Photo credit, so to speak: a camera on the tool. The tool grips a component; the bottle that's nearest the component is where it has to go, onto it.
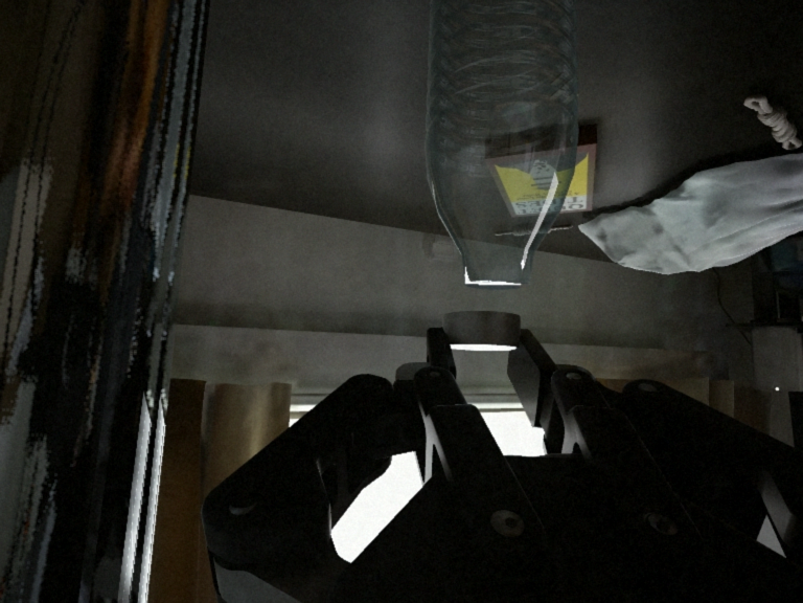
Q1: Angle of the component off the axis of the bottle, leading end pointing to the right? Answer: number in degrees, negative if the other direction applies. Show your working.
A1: Leading end at [480, 316]
10 mm back along its center line: [480, 342]
If it were straight, that would be at [480, 342]
The difference has a component of 0.2 px to the right
At about 2.64 px/mm, that's 0.2 / 2.64 = 0.1 mm
Its back end leans asin(0.1 / 10) = 1° that way, so its leading end points to the left
So: -1

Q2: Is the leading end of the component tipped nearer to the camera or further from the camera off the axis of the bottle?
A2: further

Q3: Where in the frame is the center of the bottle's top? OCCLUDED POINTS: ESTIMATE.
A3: [496, 284]

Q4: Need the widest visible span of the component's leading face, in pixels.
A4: 77

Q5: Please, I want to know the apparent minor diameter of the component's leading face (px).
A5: 11

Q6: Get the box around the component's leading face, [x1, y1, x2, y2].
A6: [443, 310, 520, 321]

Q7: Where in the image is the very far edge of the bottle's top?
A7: [496, 289]

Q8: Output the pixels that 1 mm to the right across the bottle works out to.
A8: 2.6

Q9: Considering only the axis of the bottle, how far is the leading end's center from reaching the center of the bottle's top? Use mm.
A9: 13.0 mm

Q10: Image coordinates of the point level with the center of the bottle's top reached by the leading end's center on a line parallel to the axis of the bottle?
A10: [481, 283]
